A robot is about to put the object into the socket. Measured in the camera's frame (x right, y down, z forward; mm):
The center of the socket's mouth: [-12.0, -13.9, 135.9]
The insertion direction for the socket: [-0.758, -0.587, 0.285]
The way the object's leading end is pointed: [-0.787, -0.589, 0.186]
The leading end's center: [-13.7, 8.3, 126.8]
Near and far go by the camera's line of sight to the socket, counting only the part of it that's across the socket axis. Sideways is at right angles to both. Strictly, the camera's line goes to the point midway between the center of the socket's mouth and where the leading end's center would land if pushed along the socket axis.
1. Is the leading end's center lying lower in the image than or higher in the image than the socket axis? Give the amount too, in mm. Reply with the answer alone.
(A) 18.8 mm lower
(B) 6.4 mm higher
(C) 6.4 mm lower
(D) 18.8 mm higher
A
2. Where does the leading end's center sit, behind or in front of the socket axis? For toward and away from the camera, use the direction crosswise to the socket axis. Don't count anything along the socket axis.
In front
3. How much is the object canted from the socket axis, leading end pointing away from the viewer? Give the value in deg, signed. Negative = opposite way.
-6
